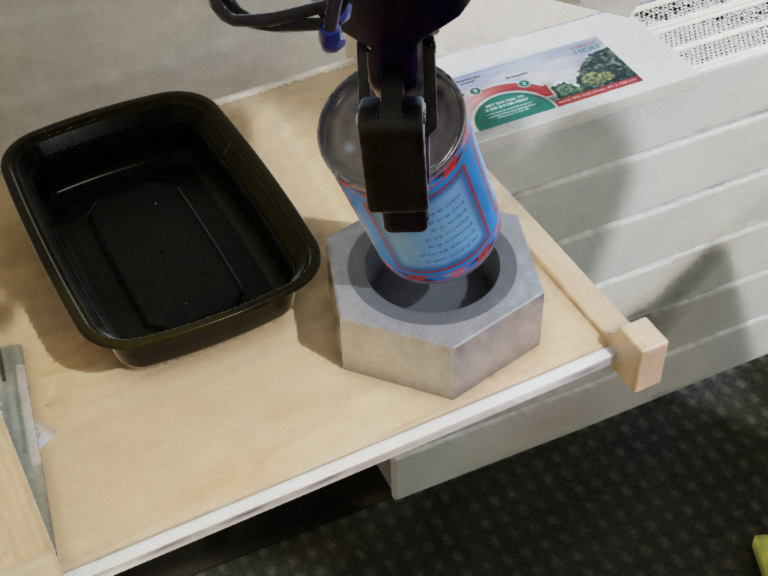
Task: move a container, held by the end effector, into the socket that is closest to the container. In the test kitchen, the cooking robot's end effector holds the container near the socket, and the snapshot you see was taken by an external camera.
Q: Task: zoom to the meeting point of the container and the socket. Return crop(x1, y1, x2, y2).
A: crop(280, 160, 520, 400)
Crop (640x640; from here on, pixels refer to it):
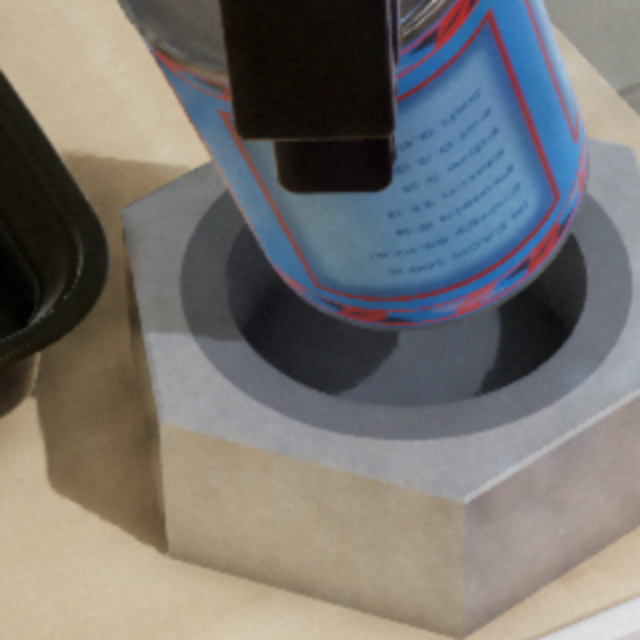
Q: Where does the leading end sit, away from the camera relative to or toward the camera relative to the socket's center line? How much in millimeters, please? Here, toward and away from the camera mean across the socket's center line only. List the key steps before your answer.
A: Leading end at (418, 175), socket at (405, 277)
Gap along the axis ≈ 26.1 mm
Pushed straight in, it lands at (418, 264)
Its miss has a component of 12.9 px away from the camera
Scale that way ≈ 3.13 px/mm
Offset = 12.9 / 3.13 = 4.1 mm
Final answer: away, 4.1 mm
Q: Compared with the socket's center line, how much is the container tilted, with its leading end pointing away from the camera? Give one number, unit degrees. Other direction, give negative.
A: 21
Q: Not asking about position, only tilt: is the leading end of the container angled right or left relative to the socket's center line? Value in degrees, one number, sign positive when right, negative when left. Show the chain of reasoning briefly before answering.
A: Leading end at (418, 175)
10 mm back along its center line: (409, 154)
If it were straight, that would be at (419, 139)
The difference has a component of 9.8 px left
At about 4.73 px/mm, that's 9.8 / 4.73 = 2.1 mm
Its top leans asin(2.1 / 10) = 12° that way, so its leading end points right
Final answer: 12
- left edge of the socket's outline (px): (224, 276)
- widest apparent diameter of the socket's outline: 362 px
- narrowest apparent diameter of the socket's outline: 247 px
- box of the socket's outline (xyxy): [225, 158, 587, 406]
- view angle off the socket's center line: 47 degrees
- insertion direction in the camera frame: [0.02, 0.71, 0.70]
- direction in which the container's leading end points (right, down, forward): [0.24, 0.40, 0.88]
